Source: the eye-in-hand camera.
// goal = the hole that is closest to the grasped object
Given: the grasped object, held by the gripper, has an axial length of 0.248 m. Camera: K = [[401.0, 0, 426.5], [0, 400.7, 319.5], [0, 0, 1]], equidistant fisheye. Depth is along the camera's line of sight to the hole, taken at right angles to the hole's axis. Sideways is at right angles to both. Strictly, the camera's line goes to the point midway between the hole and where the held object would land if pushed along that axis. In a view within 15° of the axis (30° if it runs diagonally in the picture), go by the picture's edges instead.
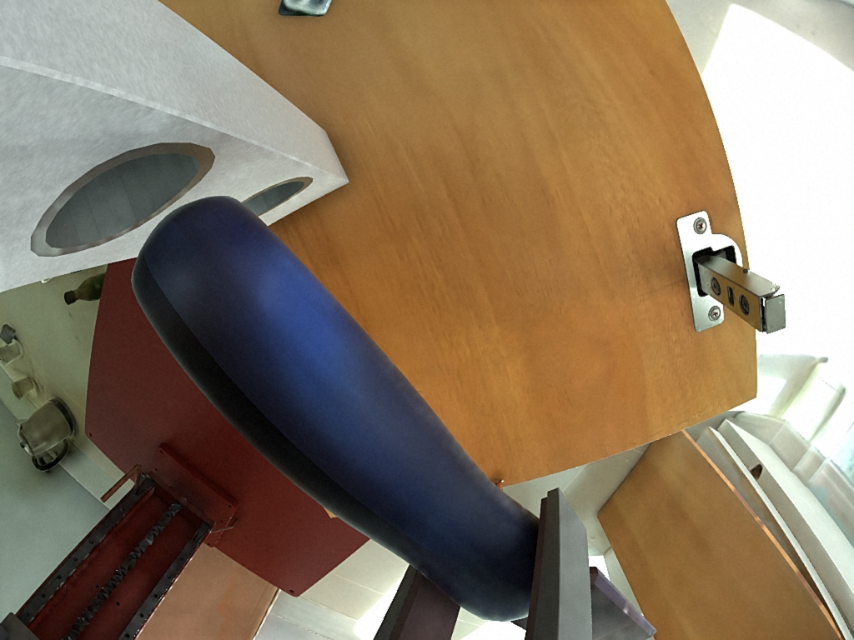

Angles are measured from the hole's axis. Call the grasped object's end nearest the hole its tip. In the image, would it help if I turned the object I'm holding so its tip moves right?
Yes

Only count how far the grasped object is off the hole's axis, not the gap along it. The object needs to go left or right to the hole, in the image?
Left

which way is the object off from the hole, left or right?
right
